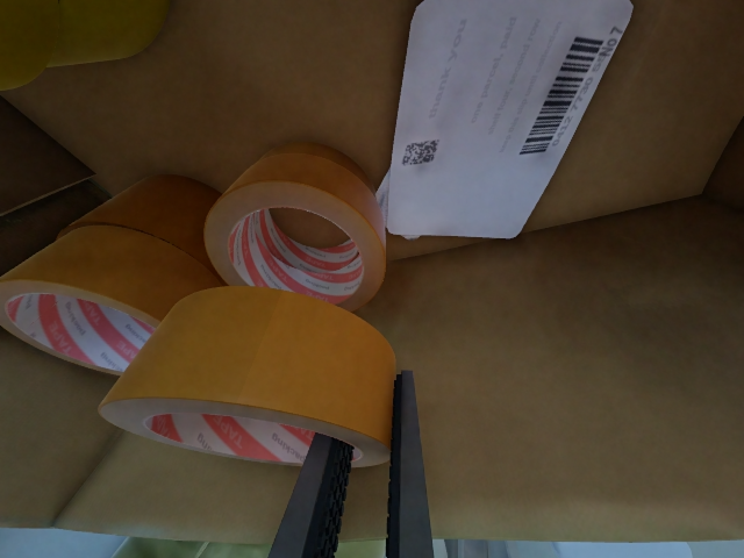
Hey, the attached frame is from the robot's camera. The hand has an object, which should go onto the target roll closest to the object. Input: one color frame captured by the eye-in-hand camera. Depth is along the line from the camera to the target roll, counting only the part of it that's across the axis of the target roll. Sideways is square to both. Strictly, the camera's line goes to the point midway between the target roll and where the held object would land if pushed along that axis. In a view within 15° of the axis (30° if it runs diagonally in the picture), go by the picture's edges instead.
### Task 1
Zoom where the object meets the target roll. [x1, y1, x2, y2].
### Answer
[90, 70, 480, 460]
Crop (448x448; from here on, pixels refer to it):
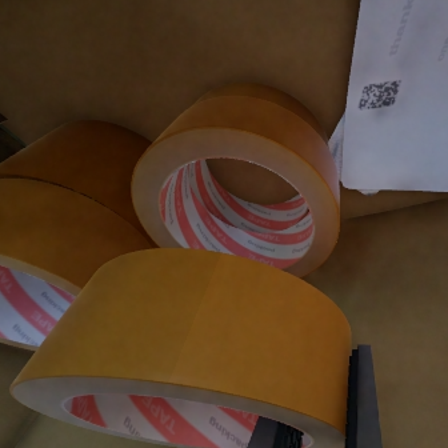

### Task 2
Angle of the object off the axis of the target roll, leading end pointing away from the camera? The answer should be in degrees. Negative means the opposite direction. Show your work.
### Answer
Leading end at x=228, y=328
30 mm back along its center line: x=202, y=411
If it were straight, that would be at x=205, y=410
The difference has a component of 1.7 px away from the camera
At about 0.91 px/mm, that's 1.7 / 0.91 = 1.9 mm
Its back end leans asin(1.9 / 30) = 4° that way, so its leading end points toward the camera
Final answer: -4

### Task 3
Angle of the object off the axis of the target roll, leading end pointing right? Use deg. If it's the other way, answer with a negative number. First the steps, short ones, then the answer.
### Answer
Leading end at x=228, y=328
30 mm back along its center line: x=202, y=411
If it were straight, that would be at x=205, y=410
The difference has a component of 2.4 px left
At about 3.08 px/mm, that's 2.4 / 3.08 = 0.8 mm
Its back end leans asin(0.8 / 30) = 2° that way, so its leading end points right
Final answer: 2

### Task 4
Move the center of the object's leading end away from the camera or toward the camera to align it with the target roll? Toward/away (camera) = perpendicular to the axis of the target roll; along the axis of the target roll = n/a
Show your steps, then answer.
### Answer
Leading end at x=228, y=328, target roll at x=239, y=225
Gap along the axis ≈ 51.0 mm
Pushed straight on, it lands at x=252, y=241
Its miss has a component of 11.6 px away from the camera
Scale that way ≈ 1.36 px/mm
Offset = 11.6 / 1.36 = 8.5 mm
Final answer: Toward
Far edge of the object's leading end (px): x=213, y=367
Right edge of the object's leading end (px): x=339, y=355
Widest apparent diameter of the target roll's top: 216 px
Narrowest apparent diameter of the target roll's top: 152 px
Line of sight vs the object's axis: 66°
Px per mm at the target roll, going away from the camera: 1.4
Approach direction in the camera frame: [0.02, -0.69, 0.72]
